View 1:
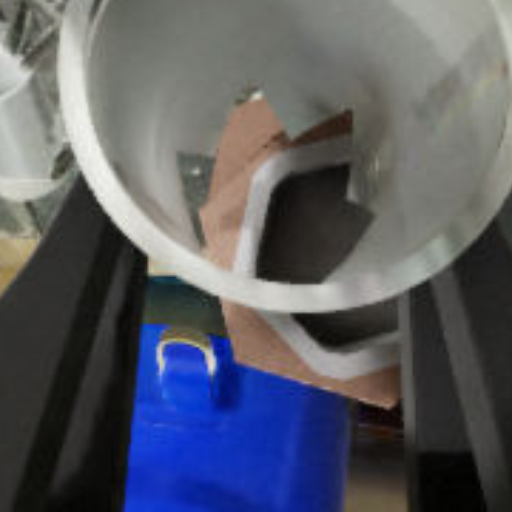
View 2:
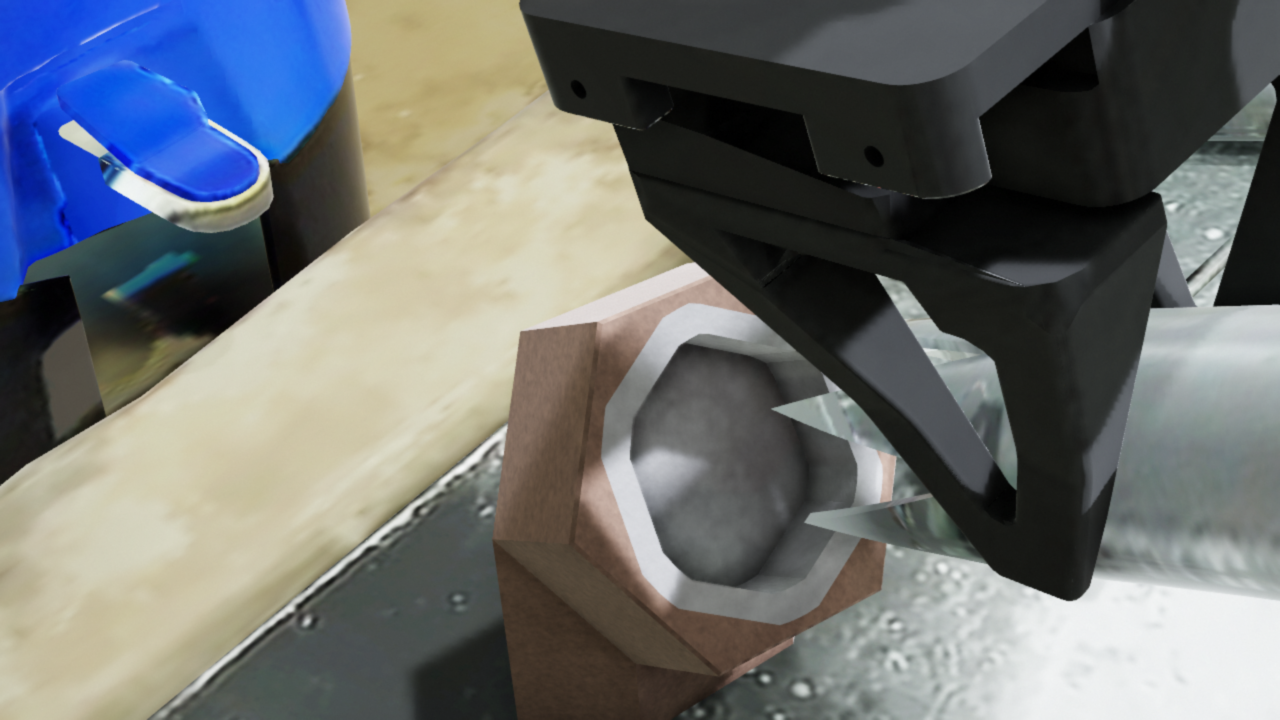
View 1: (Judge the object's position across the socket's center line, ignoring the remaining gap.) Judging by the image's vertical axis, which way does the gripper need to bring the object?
Down
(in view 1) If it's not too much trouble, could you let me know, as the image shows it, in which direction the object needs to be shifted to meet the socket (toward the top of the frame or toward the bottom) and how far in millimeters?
Toward the bottom of the frame, 7 mm
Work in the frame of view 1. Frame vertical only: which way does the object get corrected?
Toward the bottom
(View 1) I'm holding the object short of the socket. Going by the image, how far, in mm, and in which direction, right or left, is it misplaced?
17 mm, left
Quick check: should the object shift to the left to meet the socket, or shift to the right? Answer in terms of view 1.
It should shift to the right.
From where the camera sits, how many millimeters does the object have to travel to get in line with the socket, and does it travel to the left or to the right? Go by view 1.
17 mm, to the right
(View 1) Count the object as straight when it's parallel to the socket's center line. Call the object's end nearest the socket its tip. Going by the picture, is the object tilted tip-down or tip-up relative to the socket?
tip-down
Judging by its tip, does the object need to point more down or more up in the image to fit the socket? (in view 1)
up
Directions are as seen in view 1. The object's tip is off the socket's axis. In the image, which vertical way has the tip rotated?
Down
